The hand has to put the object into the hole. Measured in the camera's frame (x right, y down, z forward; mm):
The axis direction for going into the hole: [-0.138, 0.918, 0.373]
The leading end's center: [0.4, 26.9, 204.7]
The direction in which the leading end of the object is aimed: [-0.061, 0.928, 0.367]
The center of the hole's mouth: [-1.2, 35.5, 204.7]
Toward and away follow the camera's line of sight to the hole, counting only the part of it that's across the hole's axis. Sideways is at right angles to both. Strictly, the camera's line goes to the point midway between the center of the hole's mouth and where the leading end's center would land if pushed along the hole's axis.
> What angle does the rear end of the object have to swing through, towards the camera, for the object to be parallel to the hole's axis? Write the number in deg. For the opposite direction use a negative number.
0
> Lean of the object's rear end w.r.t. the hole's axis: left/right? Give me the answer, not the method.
left
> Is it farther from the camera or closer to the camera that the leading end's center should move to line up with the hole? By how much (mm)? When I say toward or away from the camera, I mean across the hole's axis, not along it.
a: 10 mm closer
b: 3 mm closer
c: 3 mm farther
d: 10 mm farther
b
